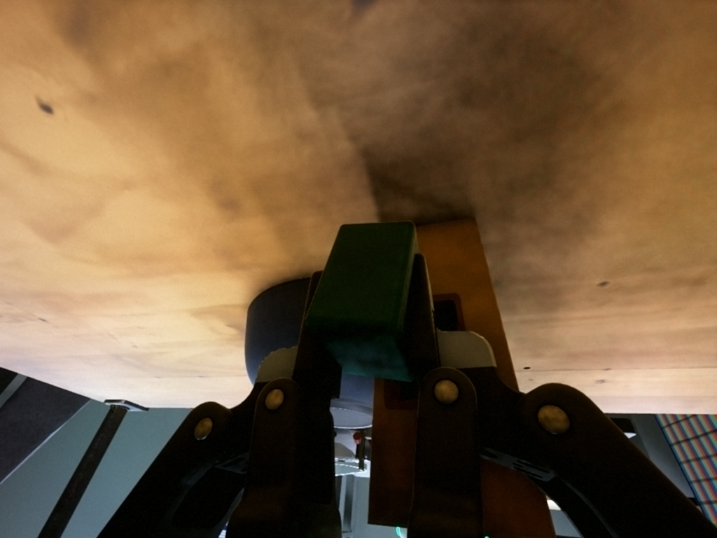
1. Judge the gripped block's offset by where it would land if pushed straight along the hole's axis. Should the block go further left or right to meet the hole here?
right

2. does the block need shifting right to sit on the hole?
yes

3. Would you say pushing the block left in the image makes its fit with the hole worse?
Yes

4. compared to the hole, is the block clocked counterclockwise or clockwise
clockwise

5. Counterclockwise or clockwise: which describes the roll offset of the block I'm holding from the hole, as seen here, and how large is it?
Clockwise, 9°.

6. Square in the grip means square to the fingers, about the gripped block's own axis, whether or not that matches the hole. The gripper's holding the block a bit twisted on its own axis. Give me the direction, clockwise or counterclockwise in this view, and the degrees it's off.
Clockwise, 11°

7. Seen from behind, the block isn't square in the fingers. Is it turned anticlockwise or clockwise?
clockwise

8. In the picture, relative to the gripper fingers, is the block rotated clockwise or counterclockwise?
It's rotated clockwise.

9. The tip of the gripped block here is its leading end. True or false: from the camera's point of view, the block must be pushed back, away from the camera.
False
